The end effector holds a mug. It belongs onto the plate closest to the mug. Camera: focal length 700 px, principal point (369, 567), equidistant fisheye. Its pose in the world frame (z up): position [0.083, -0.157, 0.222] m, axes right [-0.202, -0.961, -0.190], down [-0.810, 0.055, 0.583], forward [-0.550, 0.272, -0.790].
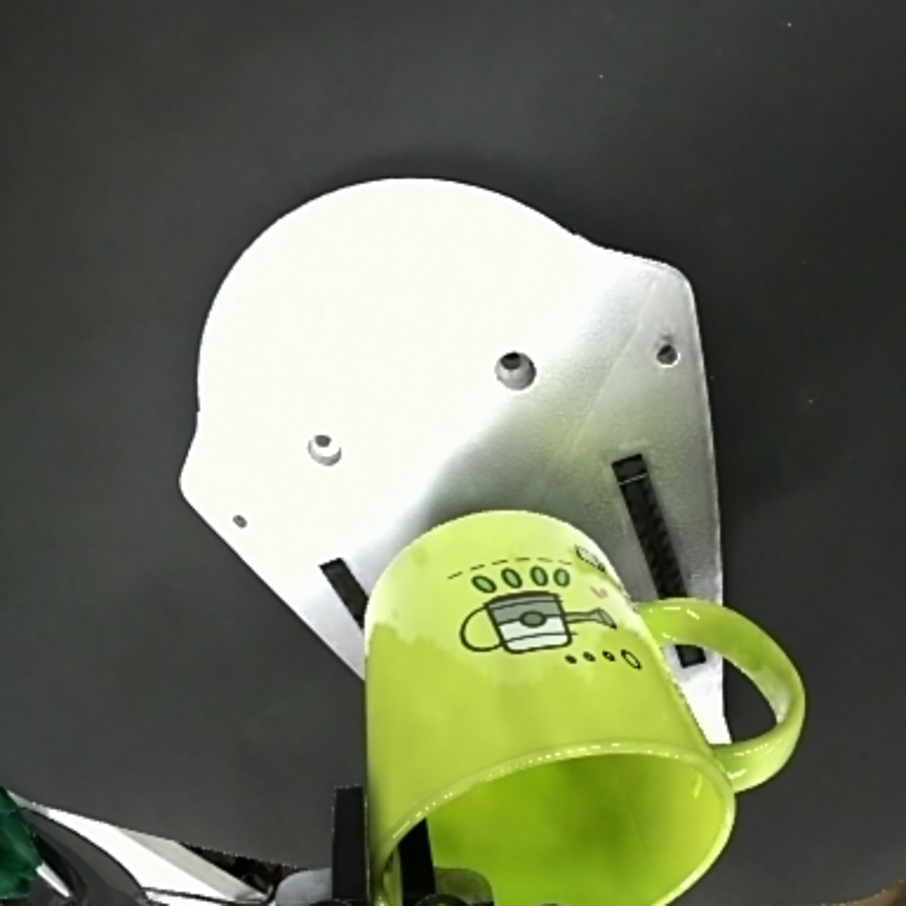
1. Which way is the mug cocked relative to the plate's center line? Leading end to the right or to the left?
left
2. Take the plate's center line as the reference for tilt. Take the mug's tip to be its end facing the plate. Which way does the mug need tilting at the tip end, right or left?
Right
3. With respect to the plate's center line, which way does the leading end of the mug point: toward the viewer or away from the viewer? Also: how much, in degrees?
4 degrees away
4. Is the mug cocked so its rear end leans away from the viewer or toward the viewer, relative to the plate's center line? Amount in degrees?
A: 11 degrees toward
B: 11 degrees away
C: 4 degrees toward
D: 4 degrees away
C
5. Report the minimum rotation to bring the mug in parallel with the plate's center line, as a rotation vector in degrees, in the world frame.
[-13, -2, 0]
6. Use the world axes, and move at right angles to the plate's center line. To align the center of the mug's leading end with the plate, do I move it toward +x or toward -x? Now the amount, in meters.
0.0017 m -x
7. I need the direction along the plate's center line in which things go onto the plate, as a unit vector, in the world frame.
[0.00, 0.00, -1.00]
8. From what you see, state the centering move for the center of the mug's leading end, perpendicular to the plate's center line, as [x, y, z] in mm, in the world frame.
[-1.7, -0.9, 0.0]
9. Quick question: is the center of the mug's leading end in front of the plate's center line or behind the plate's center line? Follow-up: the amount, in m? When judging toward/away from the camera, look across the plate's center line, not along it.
0.0015 m in front
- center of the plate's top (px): (500, 574)
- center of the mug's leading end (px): (493, 620)
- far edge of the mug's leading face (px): (486, 711)
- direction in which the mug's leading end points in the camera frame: [-0.03, -0.53, 0.85]
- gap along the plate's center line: 0.0278 m
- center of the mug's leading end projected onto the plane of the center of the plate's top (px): (497, 570)
